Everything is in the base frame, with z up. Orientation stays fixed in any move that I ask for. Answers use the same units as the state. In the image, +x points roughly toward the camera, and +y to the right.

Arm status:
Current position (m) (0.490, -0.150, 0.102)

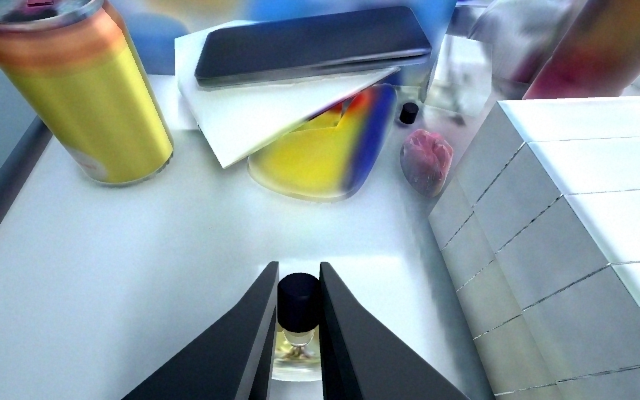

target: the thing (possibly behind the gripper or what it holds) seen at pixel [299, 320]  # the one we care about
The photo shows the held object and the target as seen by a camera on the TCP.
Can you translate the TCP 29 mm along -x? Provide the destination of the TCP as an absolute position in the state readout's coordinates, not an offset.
(0.461, -0.150, 0.102)
